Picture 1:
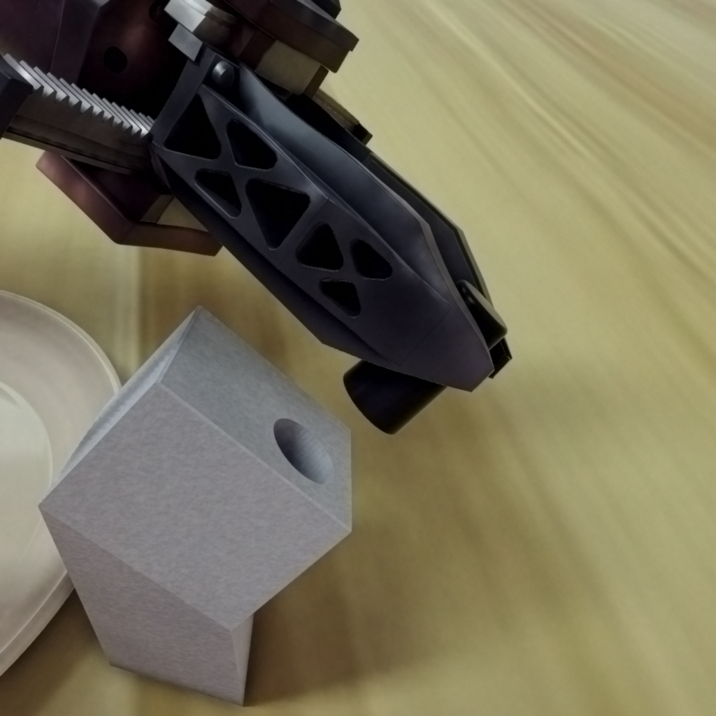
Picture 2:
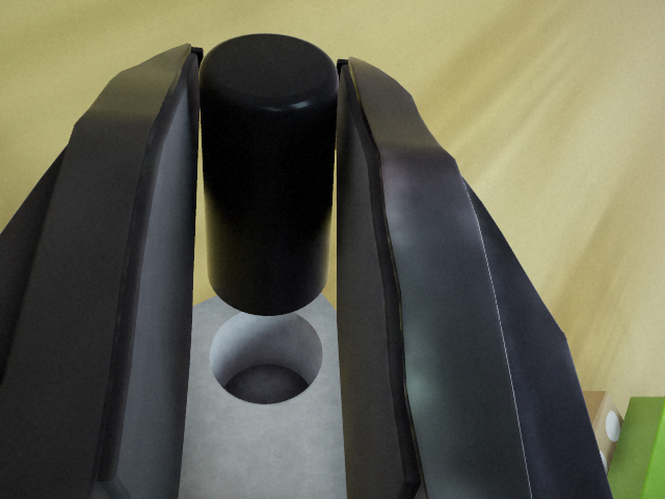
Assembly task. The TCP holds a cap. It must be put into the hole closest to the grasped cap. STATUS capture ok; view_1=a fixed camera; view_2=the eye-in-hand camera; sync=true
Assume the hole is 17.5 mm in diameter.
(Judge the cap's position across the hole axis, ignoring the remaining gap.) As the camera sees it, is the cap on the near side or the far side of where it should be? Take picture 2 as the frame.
the far side
